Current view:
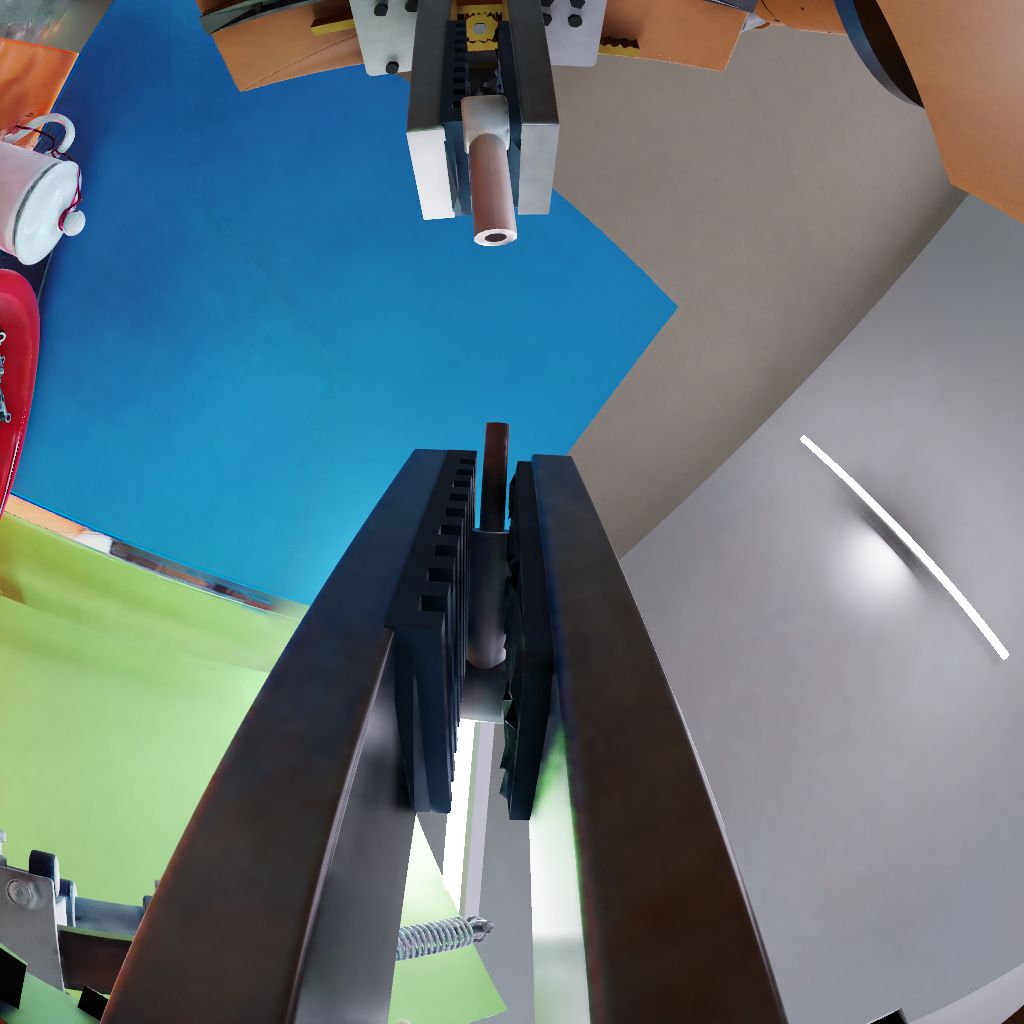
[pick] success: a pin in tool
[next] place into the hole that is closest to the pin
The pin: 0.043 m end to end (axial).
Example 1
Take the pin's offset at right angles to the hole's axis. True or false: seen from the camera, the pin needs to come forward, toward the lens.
False
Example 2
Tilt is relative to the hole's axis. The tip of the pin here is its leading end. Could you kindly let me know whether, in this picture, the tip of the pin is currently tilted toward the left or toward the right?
The tip is tilted toward the right.
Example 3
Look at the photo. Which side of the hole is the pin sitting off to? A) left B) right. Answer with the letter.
A
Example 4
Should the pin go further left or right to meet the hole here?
right
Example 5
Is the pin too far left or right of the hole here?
left
